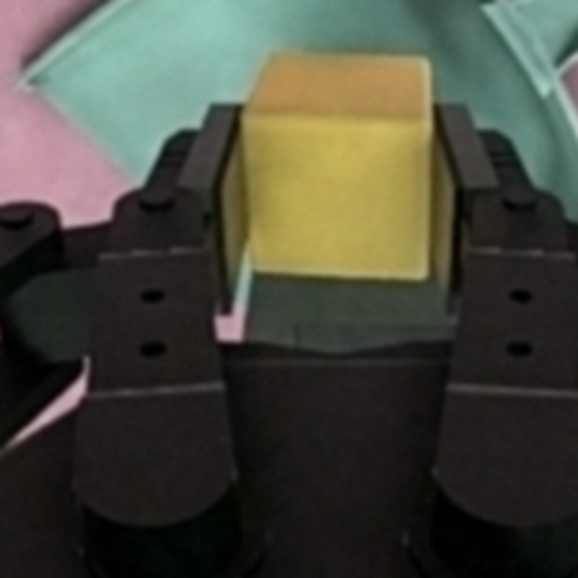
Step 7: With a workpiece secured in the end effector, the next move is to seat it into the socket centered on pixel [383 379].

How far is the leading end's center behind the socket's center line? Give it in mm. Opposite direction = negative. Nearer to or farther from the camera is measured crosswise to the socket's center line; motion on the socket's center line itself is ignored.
20.9
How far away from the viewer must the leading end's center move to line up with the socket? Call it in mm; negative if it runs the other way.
-20.9
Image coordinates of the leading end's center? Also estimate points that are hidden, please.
(344, 233)
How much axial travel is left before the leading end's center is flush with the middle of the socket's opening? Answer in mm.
19.2 mm
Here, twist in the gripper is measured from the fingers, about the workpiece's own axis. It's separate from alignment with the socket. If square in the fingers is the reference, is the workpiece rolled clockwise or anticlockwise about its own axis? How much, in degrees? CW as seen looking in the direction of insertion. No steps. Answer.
clockwise, 4°
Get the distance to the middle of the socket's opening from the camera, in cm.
16.5 cm
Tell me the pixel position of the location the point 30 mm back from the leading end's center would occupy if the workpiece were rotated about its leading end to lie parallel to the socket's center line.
(345, 89)
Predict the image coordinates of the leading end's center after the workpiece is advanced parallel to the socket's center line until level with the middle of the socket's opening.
(344, 313)
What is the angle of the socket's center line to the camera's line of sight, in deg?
50°
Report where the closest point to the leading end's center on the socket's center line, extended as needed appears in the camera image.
(386, 295)
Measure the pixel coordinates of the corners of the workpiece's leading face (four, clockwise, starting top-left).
(275, 191), (426, 196), (428, 283), (248, 276)
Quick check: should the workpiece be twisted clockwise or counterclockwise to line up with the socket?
counterclockwise
